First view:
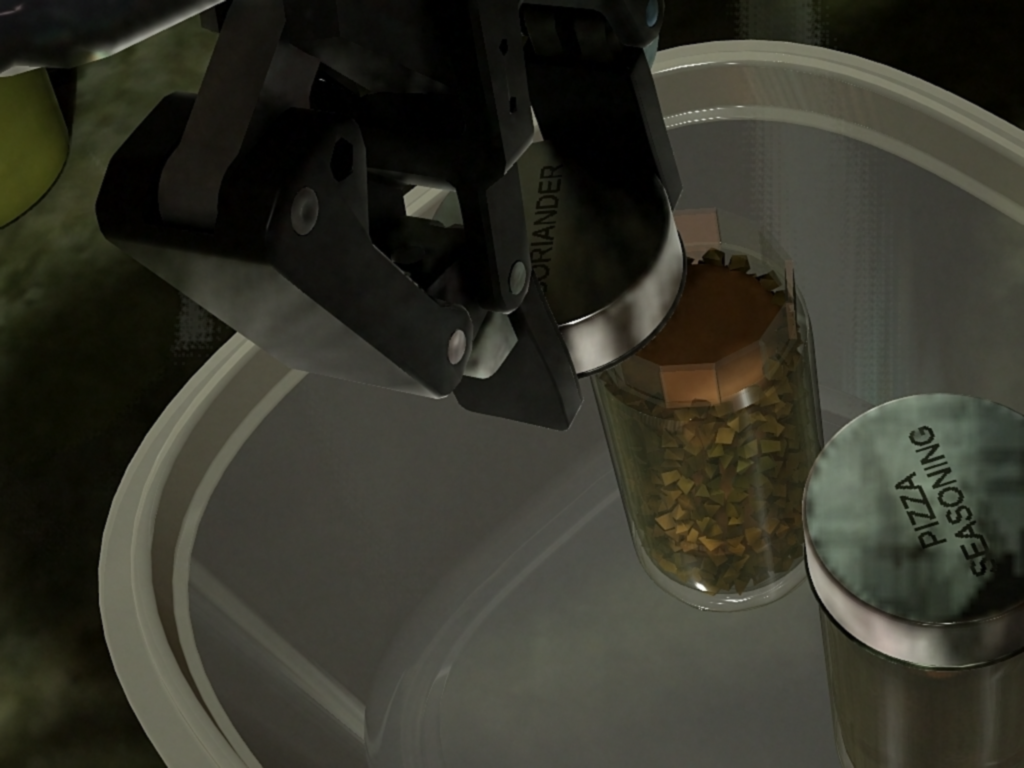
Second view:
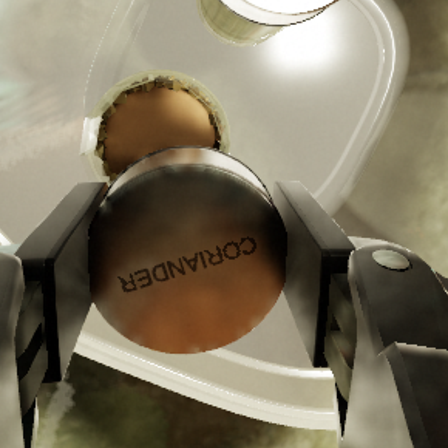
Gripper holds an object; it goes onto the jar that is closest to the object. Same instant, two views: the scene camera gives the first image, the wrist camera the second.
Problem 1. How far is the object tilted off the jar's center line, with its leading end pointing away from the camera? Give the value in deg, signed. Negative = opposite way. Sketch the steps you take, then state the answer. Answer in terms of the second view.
Leading end at (187, 233)
10 mm back along its center line: (187, 253)
If it were straight, that would be at (187, 250)
The difference has a component of 2.2 px further from the camera
At about 4.39 px/mm, that's 2.2 / 4.39 = 0.5 mm
Its tail end leans asin(0.5 / 10) = 3° that way, so its leading end points nearer to the camera
So: -3
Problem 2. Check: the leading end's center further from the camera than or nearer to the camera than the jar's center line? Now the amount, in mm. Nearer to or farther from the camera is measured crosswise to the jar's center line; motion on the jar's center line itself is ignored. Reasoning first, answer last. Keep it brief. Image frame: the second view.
The second view: leading end at (187, 233), jar at (155, 149)
The first view: leading end at (562, 282), jar at (688, 286)
Let g be the gap along the axis, d the offset away from the second view's camera, and s the offset to the right in the second view
s ≈ 11.8 mm
In the second view it looks 14.2 mm out along the axis: 0.19 g + 0.93 d - 0.32 s = 14.2
In the first view it looks 4.7 mm out along the axis: 0.63 g + 0.49 d - 0.61 s = 4.7
Solving: g = 4.6 mm, d = 18.4 mm
So: Further, 18.4 mm
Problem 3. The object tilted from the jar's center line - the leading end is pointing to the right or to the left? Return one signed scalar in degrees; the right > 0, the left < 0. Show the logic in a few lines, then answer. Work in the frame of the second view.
Leading end at (187, 233)
10 mm back along its center line: (187, 253)
If it were straight, that would be at (187, 250)
The difference has a component of 0.6 px to the right
At about 4.53 px/mm, that's 0.6 / 4.53 = 0.1 mm
Its tail end leans asin(0.1 / 10) = 1° that way, so its leading end points to the left
So: -1
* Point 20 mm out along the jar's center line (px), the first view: (675, 213)
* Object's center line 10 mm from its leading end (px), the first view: (550, 246)
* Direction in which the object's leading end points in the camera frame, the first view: [0.23, 0.59, 0.78]
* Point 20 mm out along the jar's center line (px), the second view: (145, 165)
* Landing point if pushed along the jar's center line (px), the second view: (188, 226)
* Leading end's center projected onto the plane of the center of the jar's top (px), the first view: (566, 299)
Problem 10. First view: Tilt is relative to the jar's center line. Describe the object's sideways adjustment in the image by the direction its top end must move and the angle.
Right, 3°
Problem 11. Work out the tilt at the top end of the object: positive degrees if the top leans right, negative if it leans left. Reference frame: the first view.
-3°
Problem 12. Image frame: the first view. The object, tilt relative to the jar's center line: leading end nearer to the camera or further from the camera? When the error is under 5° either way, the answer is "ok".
ok
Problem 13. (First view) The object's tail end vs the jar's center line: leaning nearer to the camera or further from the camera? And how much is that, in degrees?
Further, 1°
